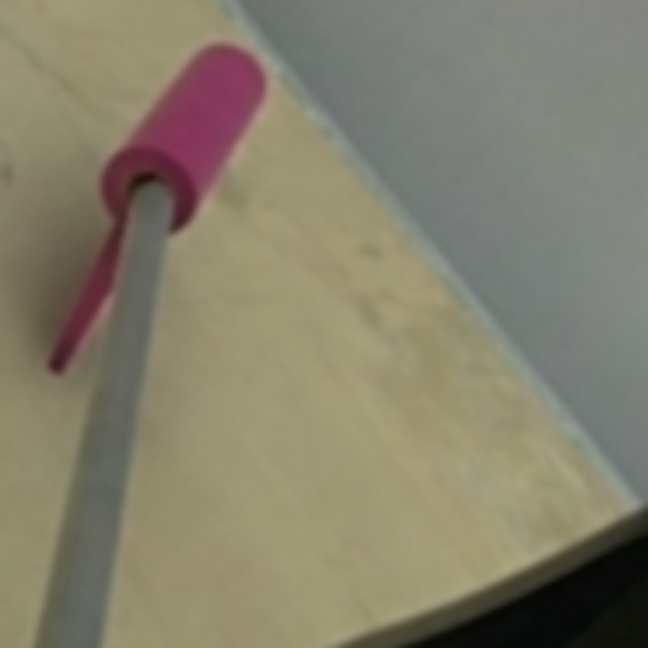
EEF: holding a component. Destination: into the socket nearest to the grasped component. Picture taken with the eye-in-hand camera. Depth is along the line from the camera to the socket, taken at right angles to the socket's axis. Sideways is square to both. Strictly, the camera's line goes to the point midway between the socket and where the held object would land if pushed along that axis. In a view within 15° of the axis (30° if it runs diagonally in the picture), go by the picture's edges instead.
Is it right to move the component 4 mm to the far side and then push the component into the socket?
Not yet. Tilt the component's tail end 10° left and 8° to the far side, pivoting on its leading end. Then make that move, and slide it straight in.
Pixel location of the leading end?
(156, 185)
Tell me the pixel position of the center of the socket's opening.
(147, 193)
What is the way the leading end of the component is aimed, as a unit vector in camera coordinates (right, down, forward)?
[0.02, -0.38, 0.93]
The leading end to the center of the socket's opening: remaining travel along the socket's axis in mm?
2 mm
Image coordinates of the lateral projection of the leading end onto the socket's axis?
(143, 199)
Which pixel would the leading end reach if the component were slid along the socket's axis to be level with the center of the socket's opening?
(160, 179)
